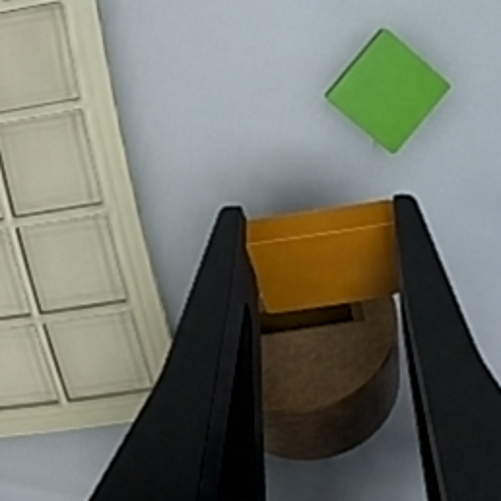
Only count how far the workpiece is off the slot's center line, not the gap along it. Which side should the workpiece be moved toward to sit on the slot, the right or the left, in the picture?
left
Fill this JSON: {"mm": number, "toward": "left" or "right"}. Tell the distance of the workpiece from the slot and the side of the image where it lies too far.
{"mm": 8.9, "toward": "right"}
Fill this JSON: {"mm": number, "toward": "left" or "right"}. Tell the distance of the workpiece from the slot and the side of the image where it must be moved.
{"mm": 8.9, "toward": "left"}
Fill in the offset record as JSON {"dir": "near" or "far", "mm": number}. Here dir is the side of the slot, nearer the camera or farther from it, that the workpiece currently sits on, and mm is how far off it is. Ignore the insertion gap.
{"dir": "near", "mm": 12.6}
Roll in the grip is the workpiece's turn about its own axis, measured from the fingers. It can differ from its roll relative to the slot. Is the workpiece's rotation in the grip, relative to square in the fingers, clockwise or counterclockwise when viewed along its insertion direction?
Counterclockwise
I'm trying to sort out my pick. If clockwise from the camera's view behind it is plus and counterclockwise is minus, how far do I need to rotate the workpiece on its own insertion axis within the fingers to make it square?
5°
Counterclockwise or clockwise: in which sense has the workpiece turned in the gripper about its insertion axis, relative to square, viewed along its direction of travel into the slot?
Counterclockwise
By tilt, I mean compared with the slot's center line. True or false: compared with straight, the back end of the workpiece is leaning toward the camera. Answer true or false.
true
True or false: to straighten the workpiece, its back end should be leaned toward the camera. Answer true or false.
false
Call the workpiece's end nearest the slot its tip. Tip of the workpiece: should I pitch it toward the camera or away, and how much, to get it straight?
Toward, 6°
